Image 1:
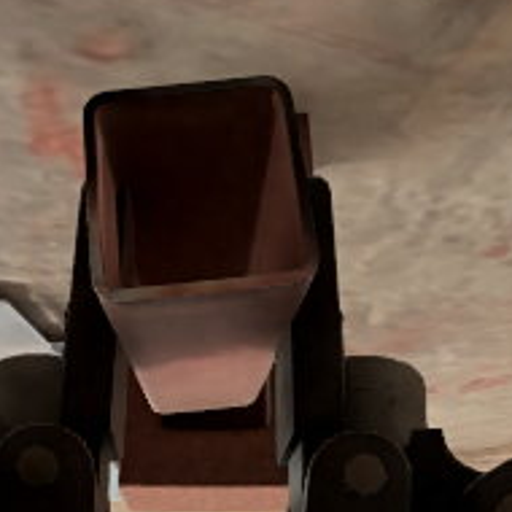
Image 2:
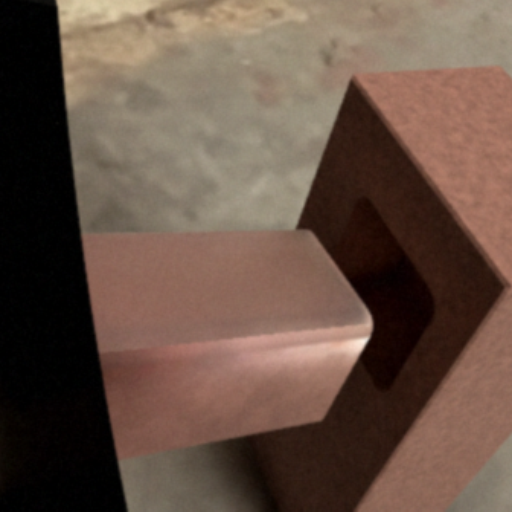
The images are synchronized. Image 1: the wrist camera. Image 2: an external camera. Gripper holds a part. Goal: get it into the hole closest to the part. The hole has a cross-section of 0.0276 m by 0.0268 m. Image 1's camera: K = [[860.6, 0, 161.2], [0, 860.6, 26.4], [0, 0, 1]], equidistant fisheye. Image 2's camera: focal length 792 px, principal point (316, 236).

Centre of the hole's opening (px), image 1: (213, 375)
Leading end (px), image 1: (199, 356)
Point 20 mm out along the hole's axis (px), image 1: (214, 347)
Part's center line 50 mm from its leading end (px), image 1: (198, 305)
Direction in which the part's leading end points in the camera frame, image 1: [0.04, 0.53, 0.85]
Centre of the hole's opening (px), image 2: (372, 295)
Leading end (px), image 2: (312, 324)
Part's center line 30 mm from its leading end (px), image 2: (144, 342)
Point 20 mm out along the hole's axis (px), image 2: (273, 317)
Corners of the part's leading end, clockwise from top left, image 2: (306, 222), (378, 323), (318, 429), (258, 326)
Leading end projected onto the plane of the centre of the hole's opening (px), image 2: (381, 308)
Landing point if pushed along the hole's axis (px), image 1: (200, 376)
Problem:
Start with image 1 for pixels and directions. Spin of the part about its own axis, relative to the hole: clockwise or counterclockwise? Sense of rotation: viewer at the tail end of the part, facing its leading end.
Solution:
Counterclockwise
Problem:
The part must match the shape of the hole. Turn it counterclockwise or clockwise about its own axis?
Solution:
Clockwise
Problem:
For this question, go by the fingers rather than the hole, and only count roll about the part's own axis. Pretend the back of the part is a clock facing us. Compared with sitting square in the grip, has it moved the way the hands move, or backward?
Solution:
It has moved backward, 7°.
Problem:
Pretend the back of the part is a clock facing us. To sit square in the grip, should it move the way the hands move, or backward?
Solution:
It should move the way the hands move, 7°.
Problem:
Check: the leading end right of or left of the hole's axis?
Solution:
Left
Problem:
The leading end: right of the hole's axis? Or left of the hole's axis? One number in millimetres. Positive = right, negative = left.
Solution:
-3
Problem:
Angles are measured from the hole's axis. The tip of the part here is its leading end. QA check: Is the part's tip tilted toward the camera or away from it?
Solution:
The tip is tilted 10° away from the camera.
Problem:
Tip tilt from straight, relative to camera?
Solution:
10° away from the camera.
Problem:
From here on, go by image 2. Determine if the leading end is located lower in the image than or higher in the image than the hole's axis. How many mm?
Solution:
Lower, 3 mm
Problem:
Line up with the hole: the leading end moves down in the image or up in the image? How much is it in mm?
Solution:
Up, 3 mm
